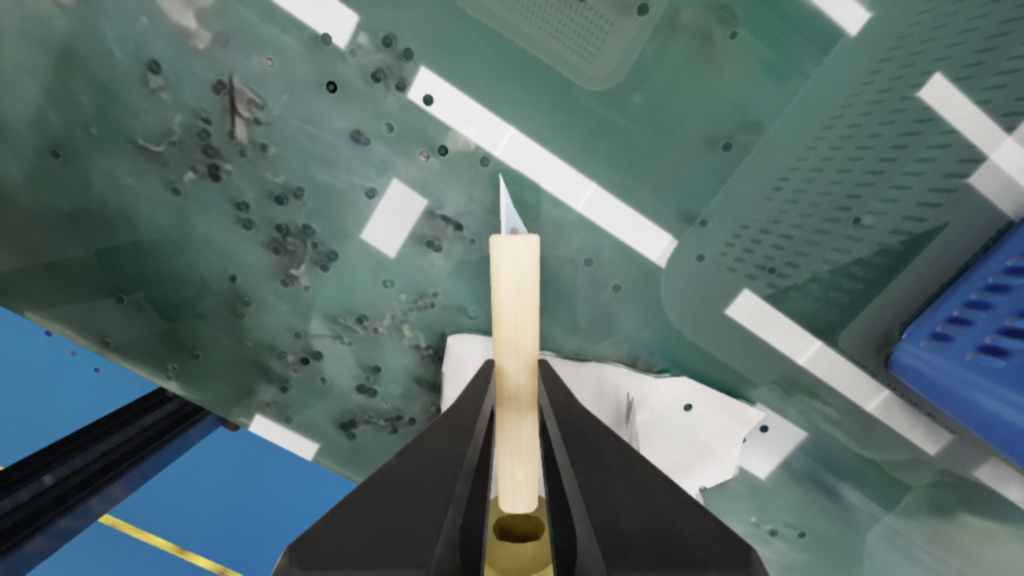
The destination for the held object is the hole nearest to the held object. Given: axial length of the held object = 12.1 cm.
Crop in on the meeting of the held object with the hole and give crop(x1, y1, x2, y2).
crop(420, 376, 620, 576)
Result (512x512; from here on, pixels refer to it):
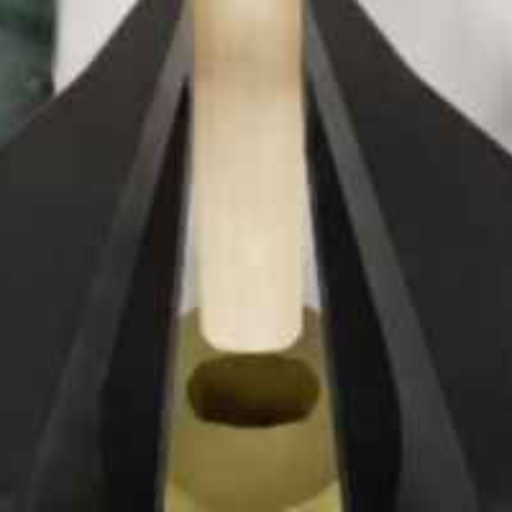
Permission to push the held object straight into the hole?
Yes. It's lined up and straight, so slide it straight in.
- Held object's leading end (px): x=251, y=336
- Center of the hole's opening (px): x=252, y=389
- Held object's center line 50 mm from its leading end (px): x=247, y=37
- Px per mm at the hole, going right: 6.5
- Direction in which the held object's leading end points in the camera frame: [0.02, 0.97, 0.25]
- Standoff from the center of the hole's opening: 12 mm
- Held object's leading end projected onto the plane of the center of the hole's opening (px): x=252, y=398
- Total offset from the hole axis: 2 mm
